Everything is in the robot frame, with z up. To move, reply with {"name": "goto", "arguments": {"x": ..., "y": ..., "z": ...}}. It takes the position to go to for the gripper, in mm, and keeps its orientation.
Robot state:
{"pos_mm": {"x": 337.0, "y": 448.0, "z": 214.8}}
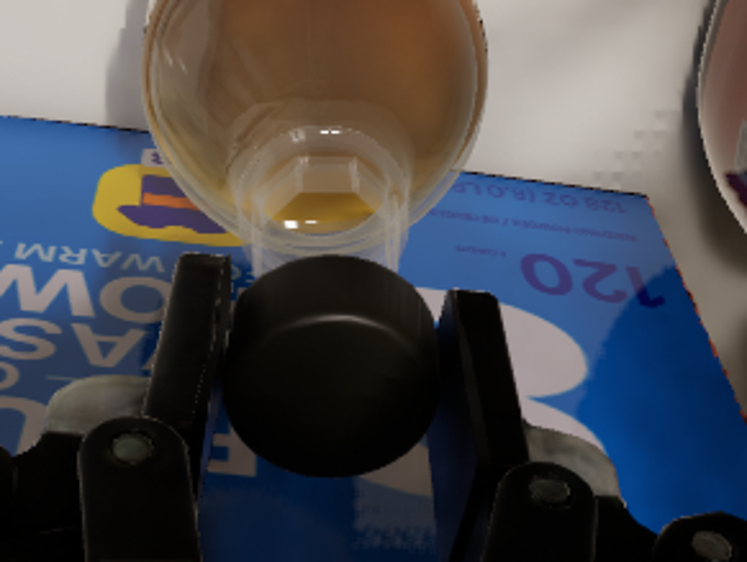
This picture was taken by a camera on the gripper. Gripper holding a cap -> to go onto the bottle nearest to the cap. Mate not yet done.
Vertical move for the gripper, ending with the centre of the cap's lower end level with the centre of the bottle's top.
{"name": "goto", "arguments": {"x": 337.0, "y": 448.0, "z": 188.4}}
